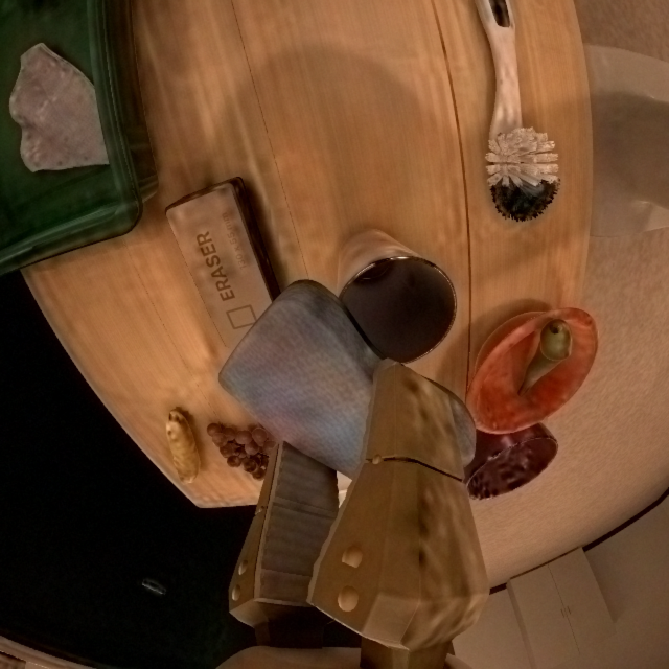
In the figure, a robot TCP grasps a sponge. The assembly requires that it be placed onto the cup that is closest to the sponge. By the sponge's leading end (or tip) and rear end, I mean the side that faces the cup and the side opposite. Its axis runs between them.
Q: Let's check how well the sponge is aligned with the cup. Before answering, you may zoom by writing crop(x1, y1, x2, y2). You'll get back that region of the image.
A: crop(160, 170, 500, 510)
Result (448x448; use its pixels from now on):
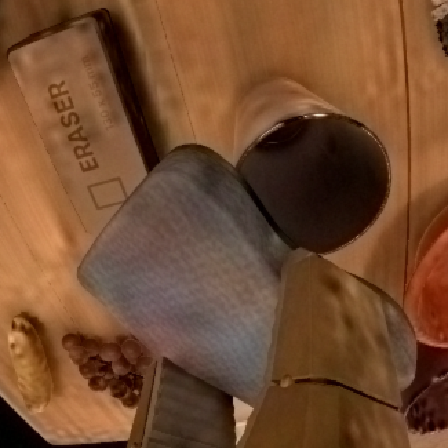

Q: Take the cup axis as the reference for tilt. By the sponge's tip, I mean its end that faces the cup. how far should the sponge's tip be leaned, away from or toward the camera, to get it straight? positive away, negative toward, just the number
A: -7°

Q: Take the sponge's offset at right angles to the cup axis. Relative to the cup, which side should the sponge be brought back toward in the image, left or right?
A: Right

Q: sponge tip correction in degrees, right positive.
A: -18

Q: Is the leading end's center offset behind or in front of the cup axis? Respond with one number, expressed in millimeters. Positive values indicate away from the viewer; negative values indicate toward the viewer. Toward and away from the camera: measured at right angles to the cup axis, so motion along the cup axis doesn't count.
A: +1.4

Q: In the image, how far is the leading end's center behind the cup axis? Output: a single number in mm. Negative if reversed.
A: +1.4
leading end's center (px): (257, 296)
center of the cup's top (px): (314, 193)
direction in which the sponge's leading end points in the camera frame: [0.24, -0.53, 0.81]
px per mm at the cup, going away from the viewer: 1.9
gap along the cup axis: 49.2 mm
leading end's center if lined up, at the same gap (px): (347, 264)
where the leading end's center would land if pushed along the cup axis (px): (242, 219)
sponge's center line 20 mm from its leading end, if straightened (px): (265, 339)
